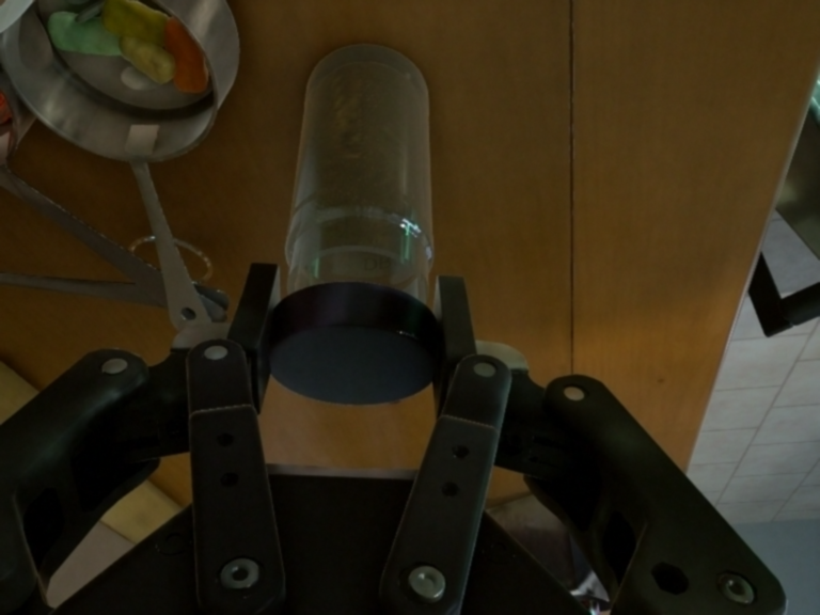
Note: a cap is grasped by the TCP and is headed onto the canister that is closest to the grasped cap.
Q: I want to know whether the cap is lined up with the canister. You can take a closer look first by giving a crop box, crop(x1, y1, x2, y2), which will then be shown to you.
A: crop(190, 160, 440, 410)
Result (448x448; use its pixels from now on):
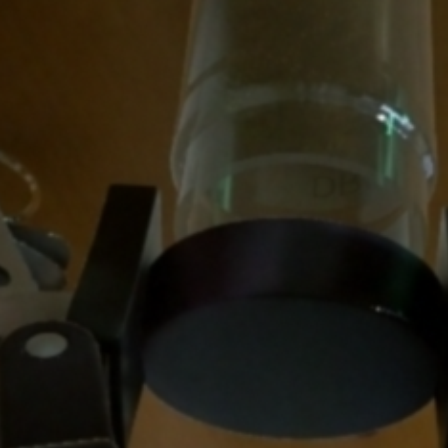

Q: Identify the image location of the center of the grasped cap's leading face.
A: x=295, y=302

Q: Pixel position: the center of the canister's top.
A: x=301, y=237

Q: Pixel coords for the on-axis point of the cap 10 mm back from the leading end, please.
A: x=291, y=362

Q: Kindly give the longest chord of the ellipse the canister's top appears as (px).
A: 252 px

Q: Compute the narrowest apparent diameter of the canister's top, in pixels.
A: 152 px

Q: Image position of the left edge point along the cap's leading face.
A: x=143, y=294

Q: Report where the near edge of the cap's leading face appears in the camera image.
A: x=299, y=216

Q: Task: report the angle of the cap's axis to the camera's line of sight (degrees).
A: 59 degrees

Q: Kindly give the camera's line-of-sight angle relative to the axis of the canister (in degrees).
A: 52 degrees

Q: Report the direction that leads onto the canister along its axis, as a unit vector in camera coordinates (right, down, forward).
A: [-0.01, -0.80, 0.59]

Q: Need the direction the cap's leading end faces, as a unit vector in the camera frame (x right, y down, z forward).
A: [0.01, -0.84, 0.55]

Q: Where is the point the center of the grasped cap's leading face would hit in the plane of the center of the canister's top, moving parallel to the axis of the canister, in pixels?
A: x=298, y=239

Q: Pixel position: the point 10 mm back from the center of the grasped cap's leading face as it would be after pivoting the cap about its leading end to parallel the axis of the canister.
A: x=292, y=360

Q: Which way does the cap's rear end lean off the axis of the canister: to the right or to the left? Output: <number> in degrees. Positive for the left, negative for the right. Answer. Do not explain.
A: 0

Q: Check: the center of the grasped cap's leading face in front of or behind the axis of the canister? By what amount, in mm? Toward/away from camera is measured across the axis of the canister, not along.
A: behind, 0.6 mm

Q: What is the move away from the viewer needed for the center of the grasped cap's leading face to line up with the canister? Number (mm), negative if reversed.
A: -0.6

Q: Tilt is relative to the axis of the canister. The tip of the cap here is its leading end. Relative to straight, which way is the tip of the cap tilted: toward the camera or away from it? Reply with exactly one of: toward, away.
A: toward

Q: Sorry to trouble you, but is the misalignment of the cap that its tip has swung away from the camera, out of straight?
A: No
